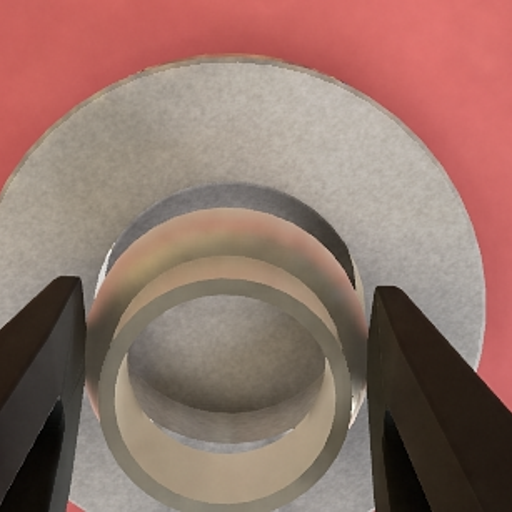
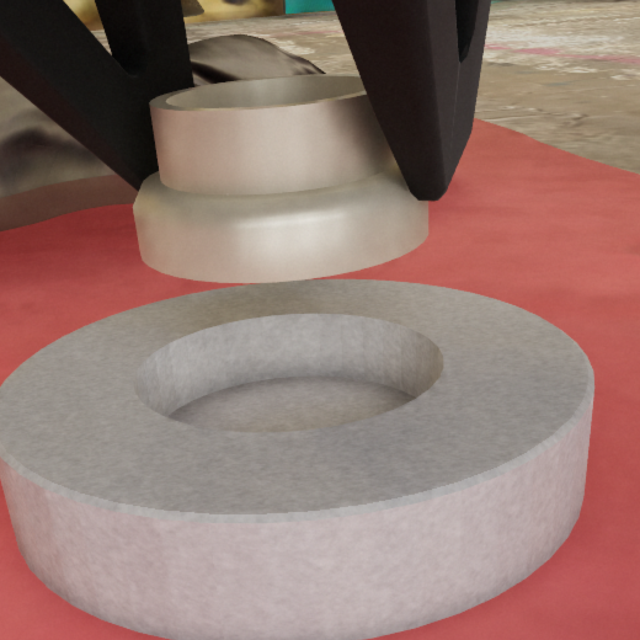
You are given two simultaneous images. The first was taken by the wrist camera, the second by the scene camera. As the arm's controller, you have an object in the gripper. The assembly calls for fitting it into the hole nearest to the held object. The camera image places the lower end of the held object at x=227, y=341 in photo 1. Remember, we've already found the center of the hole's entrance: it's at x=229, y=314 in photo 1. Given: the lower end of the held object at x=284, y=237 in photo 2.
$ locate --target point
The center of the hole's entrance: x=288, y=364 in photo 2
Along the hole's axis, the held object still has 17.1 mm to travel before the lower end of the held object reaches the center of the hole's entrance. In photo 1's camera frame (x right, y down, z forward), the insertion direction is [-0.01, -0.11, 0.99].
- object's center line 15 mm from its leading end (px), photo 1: x=225, y=389
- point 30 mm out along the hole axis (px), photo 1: x=227, y=396
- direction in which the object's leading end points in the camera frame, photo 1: [-0.01, -0.13, 0.99]
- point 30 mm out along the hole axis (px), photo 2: x=270, y=137
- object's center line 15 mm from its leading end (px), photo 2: x=274, y=116
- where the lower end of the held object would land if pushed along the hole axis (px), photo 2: x=293, y=358
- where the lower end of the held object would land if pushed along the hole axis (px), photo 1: x=228, y=301
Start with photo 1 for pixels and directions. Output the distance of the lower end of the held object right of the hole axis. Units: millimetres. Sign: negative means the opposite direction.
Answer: -0.3
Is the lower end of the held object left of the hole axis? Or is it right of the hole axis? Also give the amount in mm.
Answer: left, 0.3 mm
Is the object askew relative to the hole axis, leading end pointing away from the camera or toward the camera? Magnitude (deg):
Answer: toward, 1 degree
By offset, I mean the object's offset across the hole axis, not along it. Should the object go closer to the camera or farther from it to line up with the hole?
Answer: Farther
